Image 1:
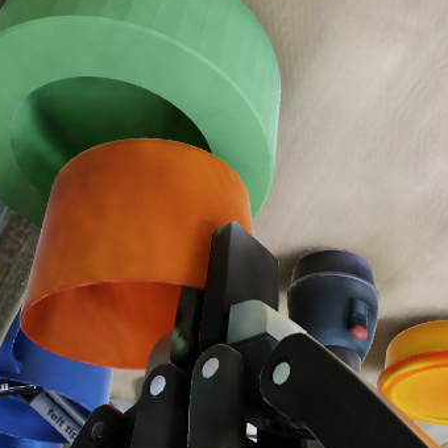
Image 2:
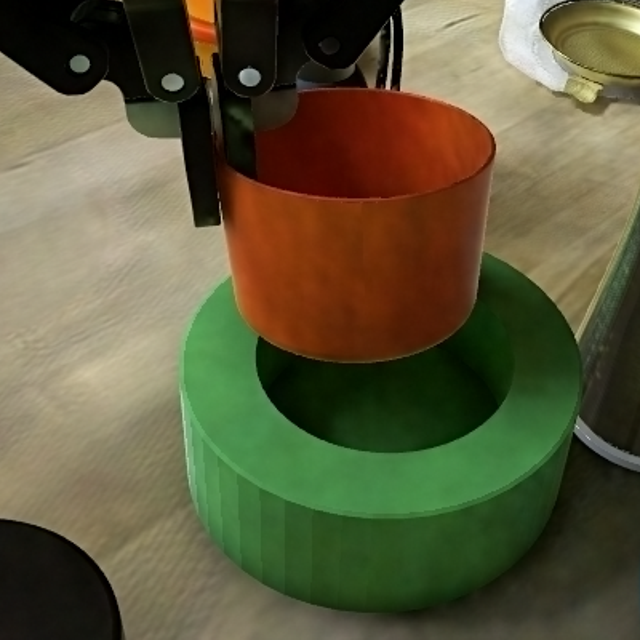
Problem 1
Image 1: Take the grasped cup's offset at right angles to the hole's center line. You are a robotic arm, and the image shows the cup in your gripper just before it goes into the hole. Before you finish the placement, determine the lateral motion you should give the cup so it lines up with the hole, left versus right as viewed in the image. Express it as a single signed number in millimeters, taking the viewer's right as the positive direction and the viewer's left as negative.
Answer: -15.7 mm

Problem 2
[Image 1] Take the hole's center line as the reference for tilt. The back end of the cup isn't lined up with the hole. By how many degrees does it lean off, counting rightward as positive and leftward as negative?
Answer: +10°

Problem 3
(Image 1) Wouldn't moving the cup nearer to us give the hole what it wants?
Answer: Yes

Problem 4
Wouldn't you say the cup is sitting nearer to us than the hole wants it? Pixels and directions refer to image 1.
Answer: No

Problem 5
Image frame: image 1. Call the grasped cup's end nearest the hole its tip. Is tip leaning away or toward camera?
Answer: toward

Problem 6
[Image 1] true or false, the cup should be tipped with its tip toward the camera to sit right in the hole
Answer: false

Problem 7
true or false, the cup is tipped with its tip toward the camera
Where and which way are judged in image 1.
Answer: true
